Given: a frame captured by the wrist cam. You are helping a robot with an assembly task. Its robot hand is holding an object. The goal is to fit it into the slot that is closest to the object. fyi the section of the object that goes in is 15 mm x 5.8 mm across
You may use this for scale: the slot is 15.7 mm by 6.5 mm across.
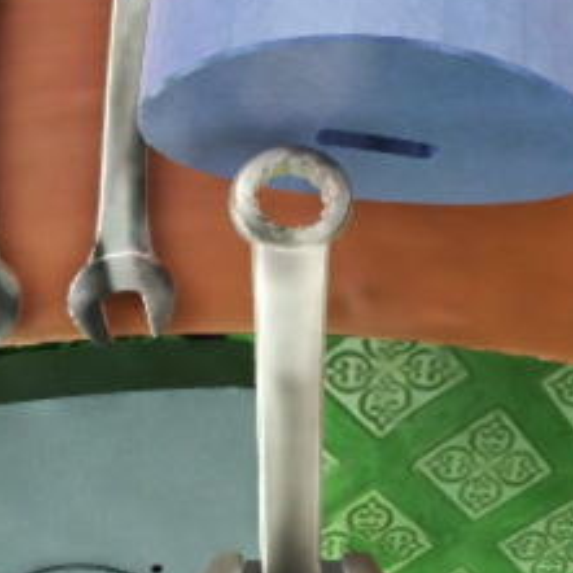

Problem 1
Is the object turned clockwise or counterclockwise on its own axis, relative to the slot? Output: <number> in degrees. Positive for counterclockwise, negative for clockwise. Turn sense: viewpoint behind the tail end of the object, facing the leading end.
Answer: 1.5
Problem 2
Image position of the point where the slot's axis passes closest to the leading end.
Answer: (375,163)
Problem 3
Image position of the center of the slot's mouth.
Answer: (376,143)
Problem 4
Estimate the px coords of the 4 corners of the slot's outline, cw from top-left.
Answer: (321,127), (443,147), (426,160), (312,143)
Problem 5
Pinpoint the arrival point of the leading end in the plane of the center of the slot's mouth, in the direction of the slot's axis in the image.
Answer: (292,128)
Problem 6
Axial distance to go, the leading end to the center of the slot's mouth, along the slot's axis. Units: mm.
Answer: 3.0 mm
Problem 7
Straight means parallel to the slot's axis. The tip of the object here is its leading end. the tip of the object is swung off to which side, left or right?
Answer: left
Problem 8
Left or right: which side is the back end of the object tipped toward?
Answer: Right
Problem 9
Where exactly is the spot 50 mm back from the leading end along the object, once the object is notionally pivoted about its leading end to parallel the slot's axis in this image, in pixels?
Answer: (268,520)
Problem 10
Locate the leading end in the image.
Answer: (290,148)
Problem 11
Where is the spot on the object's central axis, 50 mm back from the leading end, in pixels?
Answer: (292,521)
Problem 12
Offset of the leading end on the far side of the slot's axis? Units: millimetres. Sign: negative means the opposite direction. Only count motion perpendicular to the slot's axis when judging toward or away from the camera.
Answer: -3.7
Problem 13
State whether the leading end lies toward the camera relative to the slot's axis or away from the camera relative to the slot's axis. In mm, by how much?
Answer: Toward, 3.7 mm
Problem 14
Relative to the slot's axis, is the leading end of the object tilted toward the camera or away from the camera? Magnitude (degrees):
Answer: Away, 0.7°
